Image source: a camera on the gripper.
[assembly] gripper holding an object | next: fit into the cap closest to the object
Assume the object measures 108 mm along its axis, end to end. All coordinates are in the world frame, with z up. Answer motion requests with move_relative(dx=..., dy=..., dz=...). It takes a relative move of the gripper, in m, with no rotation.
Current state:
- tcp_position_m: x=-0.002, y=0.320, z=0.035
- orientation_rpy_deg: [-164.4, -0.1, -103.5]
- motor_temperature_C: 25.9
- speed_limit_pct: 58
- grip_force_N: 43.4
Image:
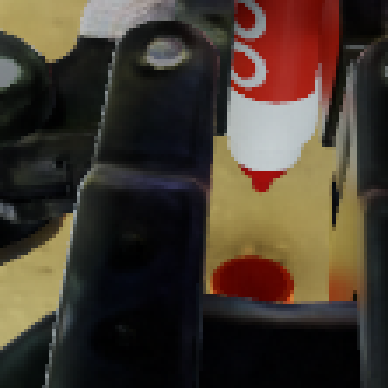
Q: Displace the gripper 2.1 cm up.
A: move_relative(dx=0.000, dy=0.000, dz=0.021)
